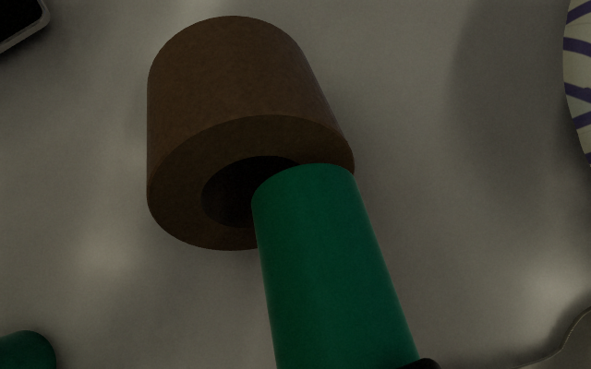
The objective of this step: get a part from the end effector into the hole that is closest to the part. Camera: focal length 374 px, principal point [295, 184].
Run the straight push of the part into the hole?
No. Tilt the part's tail end 3 deg to the right and 4 deg nearer to the camera, pivoting on its leading end. Move the part 11.8 mm to the left and 2.0 mm nearer to the camera. Then slide it straight in.
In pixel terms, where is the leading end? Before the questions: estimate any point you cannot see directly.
[303, 196]
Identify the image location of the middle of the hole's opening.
[257, 195]
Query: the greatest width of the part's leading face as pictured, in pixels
108 px
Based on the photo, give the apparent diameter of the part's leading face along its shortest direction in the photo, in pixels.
57 px
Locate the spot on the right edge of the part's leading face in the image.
[355, 183]
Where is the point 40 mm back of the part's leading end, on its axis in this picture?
[345, 356]
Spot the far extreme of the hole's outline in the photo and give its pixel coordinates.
[268, 224]
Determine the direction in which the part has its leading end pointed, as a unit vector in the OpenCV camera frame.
[-0.20, -0.80, 0.56]
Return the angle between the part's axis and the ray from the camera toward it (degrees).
58 deg
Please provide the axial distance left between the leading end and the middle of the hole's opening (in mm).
3.0 mm
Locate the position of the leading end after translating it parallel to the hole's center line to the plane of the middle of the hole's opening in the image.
[301, 187]
